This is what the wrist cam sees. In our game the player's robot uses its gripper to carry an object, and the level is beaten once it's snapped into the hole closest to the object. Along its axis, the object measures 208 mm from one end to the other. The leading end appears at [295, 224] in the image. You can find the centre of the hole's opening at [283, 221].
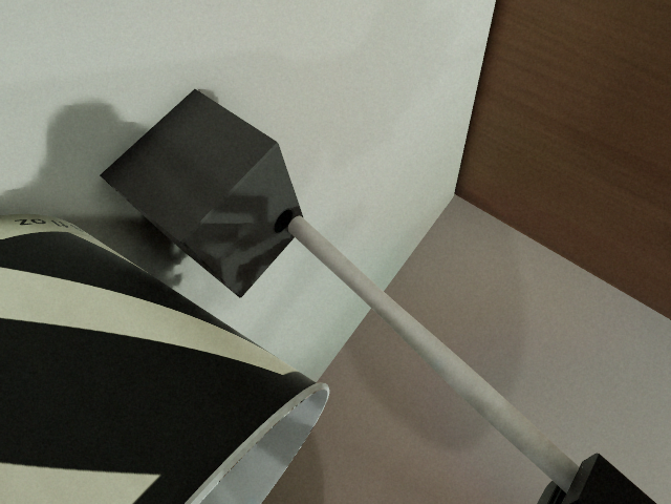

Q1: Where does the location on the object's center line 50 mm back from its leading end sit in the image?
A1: [390, 312]

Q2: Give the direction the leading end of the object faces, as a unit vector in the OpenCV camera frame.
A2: [-0.67, -0.61, 0.42]

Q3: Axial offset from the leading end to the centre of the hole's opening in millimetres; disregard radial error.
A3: 5 mm

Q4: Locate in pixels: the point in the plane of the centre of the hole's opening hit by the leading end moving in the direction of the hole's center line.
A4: [285, 217]

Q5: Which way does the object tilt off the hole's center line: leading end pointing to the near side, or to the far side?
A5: Far side

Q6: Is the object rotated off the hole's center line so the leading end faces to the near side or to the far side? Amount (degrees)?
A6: Far side, 7°

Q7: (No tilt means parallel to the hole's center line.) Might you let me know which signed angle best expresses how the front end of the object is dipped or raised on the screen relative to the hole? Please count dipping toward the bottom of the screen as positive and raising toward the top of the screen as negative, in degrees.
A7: -6°

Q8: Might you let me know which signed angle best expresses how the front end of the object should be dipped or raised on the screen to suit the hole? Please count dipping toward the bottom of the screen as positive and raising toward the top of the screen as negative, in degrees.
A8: +6°

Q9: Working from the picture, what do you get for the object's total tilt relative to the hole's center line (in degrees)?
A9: 10°
